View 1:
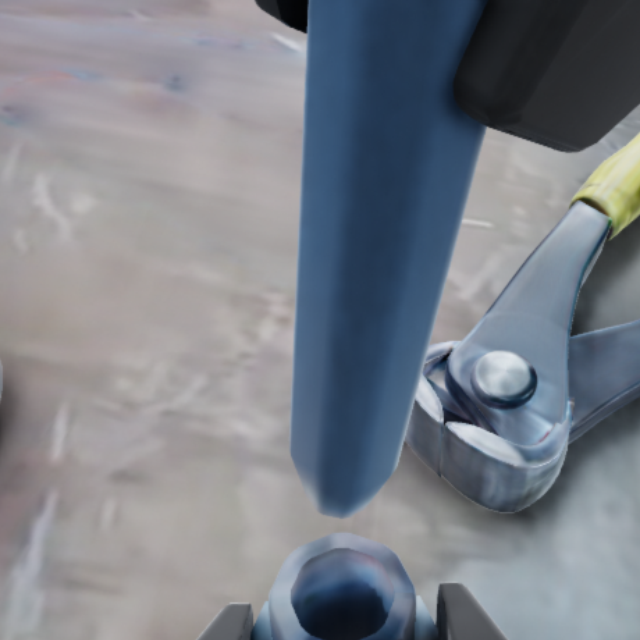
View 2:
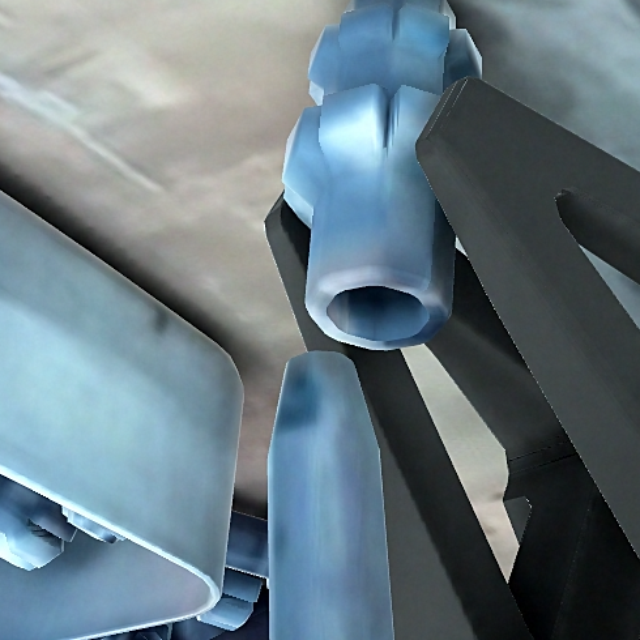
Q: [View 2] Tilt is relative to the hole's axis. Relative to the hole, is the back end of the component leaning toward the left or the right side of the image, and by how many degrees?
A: Toward the right side, 7 degrees
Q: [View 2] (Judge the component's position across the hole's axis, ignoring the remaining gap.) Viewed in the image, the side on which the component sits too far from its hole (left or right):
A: Left
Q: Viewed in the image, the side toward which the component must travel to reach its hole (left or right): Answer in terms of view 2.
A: Right
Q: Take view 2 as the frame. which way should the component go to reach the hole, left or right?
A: right
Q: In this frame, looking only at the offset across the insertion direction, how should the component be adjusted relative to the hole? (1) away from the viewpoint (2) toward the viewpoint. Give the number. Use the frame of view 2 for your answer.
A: 1
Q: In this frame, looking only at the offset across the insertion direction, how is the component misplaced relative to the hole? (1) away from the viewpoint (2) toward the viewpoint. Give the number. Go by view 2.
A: 2
